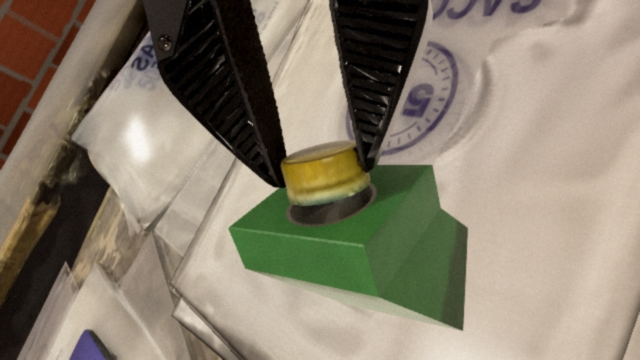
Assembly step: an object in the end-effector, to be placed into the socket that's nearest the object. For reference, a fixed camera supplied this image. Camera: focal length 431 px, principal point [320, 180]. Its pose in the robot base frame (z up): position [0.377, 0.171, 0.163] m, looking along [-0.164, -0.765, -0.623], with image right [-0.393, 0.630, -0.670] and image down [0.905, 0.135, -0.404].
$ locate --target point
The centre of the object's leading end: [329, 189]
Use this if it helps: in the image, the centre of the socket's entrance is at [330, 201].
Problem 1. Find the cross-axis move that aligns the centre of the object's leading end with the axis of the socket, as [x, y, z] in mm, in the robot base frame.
[1.1, 0.9, 0.9]

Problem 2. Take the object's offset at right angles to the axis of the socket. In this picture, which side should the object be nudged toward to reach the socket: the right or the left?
It should be nudged toward the left.

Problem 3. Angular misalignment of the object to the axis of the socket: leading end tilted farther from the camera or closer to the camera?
closer

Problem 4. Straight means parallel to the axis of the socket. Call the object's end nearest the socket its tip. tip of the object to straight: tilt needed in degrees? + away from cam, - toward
+8°

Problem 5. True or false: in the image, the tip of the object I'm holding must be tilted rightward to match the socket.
True

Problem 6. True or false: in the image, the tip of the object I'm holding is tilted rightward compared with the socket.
False

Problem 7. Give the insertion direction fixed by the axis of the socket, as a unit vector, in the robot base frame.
[0.63, 0.00, -0.78]

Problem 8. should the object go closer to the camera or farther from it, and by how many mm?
closer to the camera, 1.6 mm

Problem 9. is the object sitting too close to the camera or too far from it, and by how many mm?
too far from the camera, 1.6 mm

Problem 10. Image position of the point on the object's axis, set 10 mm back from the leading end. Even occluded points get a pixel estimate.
[322, 161]

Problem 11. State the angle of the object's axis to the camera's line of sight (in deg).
74

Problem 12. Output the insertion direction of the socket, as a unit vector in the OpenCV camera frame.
[0.27, 0.88, 0.38]

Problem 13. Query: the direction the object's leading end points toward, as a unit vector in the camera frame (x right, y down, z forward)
[0.24, 0.94, 0.24]

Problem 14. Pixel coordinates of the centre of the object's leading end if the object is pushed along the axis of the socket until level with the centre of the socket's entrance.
[332, 198]

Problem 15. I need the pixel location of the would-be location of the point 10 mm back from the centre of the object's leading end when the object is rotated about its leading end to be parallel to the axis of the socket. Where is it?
[321, 163]
